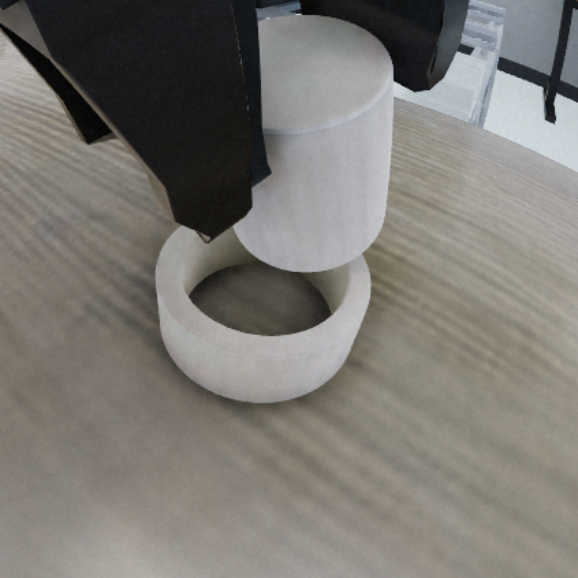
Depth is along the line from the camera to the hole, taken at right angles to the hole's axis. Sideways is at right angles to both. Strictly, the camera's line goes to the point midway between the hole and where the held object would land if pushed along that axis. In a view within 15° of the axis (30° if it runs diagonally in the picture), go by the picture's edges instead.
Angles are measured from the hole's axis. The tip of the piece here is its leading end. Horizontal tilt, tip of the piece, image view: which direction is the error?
Right
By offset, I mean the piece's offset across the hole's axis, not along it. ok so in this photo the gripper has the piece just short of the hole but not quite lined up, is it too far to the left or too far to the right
too far to the right
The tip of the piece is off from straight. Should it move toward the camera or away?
toward
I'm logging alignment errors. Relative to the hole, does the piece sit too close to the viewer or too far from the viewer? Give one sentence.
It sits too far from the viewer.
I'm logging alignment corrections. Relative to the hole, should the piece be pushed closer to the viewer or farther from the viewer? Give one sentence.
It should be pushed closer to the viewer.
